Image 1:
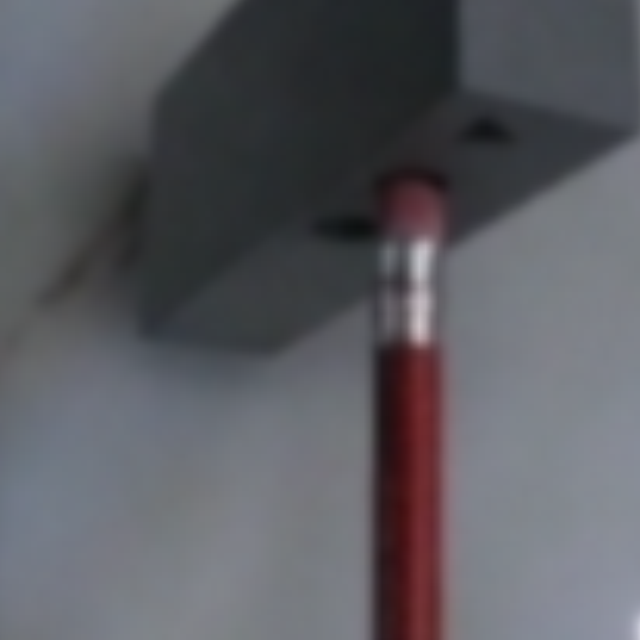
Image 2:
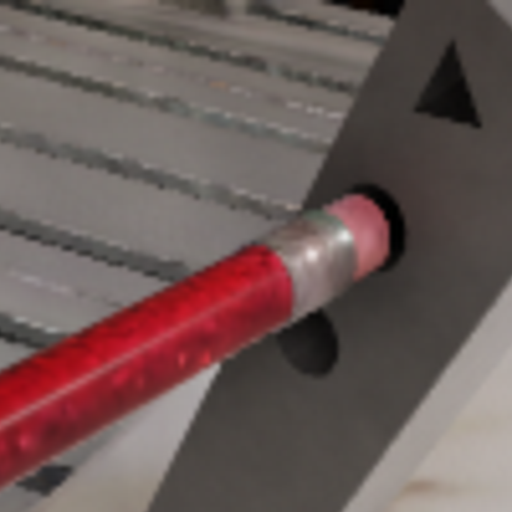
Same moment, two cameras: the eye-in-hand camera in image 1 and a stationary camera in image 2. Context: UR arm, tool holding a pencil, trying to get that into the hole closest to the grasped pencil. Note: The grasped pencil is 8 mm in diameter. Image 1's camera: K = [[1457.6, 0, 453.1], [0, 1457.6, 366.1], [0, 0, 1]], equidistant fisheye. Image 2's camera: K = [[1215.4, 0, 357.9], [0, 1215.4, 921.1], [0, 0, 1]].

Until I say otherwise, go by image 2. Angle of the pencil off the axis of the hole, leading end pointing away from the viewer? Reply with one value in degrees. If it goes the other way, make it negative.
2
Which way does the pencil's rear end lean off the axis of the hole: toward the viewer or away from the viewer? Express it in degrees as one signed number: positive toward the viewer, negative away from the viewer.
2
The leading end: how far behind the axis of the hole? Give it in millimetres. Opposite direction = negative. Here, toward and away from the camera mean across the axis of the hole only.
0
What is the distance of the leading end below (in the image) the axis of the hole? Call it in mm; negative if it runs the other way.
0
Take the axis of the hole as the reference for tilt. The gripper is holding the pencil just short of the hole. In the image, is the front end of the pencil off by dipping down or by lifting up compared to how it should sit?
down
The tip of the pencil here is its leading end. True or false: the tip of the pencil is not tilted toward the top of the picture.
True
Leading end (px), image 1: (409, 192)
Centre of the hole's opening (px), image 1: (410, 184)
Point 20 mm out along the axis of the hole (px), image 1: (411, 354)
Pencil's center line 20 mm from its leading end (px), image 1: (408, 358)
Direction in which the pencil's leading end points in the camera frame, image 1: [-0.01, -0.94, 0.33]
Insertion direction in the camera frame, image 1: [-0.01, -0.96, 0.27]
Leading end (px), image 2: (364, 231)
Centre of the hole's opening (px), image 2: (370, 228)
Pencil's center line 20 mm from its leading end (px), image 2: (257, 290)
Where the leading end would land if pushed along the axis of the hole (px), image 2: (369, 228)
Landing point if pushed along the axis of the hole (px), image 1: (409, 184)
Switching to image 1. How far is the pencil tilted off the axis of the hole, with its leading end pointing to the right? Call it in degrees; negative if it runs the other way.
1
